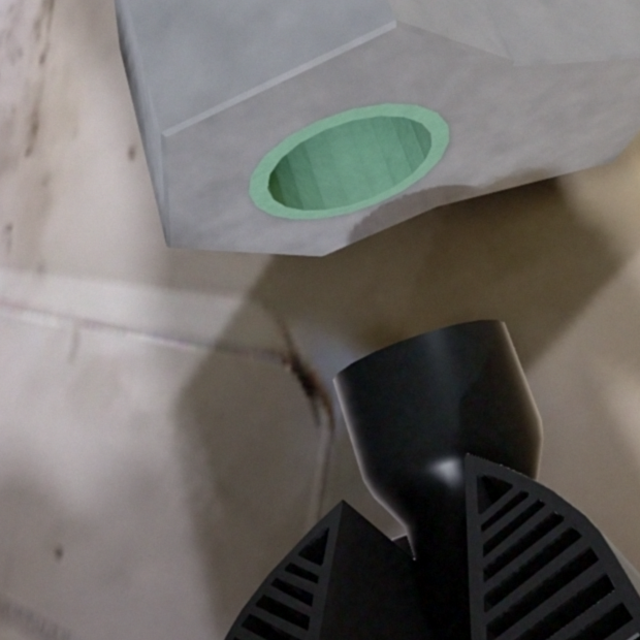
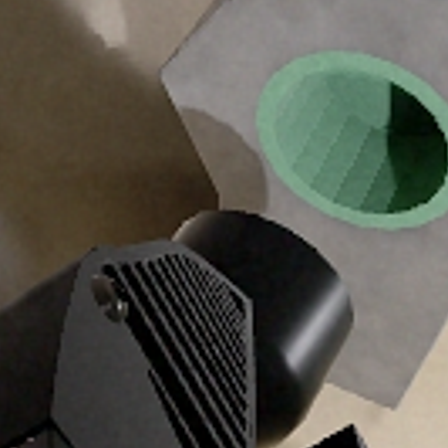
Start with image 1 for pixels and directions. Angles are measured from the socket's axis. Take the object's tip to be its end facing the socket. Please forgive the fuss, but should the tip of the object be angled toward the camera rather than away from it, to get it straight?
No
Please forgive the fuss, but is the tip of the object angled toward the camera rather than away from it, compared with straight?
Yes
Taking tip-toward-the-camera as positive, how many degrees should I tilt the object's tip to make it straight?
-3.4 degrees
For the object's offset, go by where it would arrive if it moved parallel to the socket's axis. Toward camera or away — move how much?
3.4 mm toward the camera.
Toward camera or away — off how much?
3.4 mm away from the camera.
